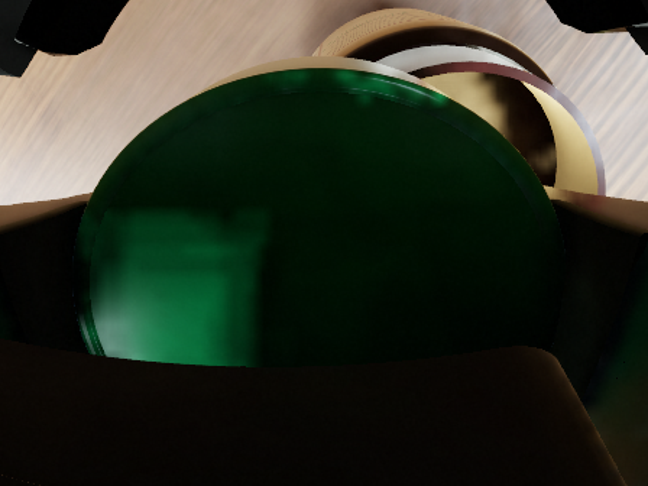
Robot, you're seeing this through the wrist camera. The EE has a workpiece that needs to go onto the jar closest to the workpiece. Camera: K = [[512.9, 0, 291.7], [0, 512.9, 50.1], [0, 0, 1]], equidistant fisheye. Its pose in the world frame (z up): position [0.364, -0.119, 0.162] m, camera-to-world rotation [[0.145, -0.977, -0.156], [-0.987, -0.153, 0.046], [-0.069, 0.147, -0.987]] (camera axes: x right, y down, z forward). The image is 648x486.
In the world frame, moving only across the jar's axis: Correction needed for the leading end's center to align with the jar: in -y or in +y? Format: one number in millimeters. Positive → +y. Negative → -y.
-23

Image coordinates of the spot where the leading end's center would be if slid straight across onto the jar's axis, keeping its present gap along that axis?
[463, 245]

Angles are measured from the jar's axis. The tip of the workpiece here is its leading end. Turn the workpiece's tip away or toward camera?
toward

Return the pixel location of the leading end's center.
[319, 263]

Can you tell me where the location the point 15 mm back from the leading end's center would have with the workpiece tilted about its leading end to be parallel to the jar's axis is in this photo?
[317, 319]

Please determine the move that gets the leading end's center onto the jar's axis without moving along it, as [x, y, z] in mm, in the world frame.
[6.4, -22.6, 0.0]

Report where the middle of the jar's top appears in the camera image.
[455, 229]

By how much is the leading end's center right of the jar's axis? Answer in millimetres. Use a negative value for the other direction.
-23

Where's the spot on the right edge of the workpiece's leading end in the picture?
[517, 212]

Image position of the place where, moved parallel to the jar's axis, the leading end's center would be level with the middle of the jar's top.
[320, 245]

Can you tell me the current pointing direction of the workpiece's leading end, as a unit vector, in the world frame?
[-0.11, -0.01, -0.99]

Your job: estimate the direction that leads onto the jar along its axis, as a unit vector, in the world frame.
[0.00, 0.00, -1.00]

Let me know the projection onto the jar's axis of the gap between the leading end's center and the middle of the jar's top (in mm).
6

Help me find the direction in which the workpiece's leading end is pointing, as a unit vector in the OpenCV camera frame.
[0.06, -0.03, 1.00]

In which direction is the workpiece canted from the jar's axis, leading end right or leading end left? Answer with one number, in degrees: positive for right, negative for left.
-2

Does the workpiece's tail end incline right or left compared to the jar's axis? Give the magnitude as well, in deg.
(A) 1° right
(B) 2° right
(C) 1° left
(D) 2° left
B

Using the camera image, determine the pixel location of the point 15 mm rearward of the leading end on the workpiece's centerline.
[318, 310]
